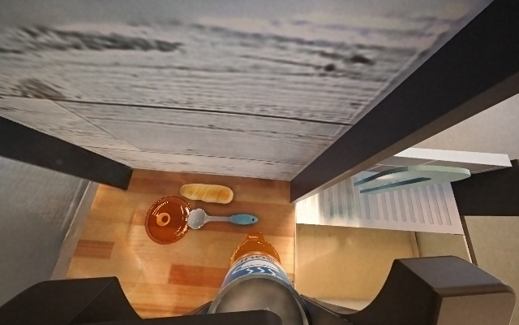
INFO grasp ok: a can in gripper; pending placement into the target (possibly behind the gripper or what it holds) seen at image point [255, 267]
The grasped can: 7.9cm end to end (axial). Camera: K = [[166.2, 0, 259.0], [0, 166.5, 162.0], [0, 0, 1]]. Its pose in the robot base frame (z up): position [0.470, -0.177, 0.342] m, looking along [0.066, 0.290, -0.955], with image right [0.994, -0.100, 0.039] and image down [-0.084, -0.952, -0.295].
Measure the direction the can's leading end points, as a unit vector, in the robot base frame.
[0.00, -0.01, -1.00]
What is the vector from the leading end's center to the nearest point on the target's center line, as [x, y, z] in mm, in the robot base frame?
[-0.7, -10.5, 0.0]
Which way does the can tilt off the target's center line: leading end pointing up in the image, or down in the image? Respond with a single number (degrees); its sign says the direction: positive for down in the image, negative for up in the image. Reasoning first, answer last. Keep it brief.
Leading end at (256, 285)
30 mm back along its center line: (256, 299)
If it were straight, that would be at (256, 300)
The difference has a component of 0.5 px up in the image
At about 1.39 px/mm, that's 0.5 / 1.39 = 0.4 mm
Its rear end leans asin(0.4 / 30) = 1° that way, so its leading end points down in the image
Answer: 1
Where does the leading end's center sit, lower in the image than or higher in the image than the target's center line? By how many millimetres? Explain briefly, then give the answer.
Leading end at (256, 285), target at (255, 267)
Gap along the axis ≈ 101.2 mm
Pushed straight in, it lands at (254, 260)
Its miss has a component of 7.5 px up in the image
Scale that way ≈ 0.71 px/mm
Offset = 7.5 / 0.71 = 10.6 mm
Answer: 10.6 mm higher
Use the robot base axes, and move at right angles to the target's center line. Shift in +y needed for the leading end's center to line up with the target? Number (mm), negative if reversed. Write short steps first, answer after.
Move right ≈ 0.4 mm, along [0.99, -0.10, 0.00]
Move down in the image ≈ 10.6 mm, along [-0.10, -0.99, 0.00]
y: 0.4 × -0.1 + 10.6 × -0.99 = -10.5 mm
Answer: -10.5
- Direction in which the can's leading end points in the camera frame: [-0.04, 0.31, 0.95]
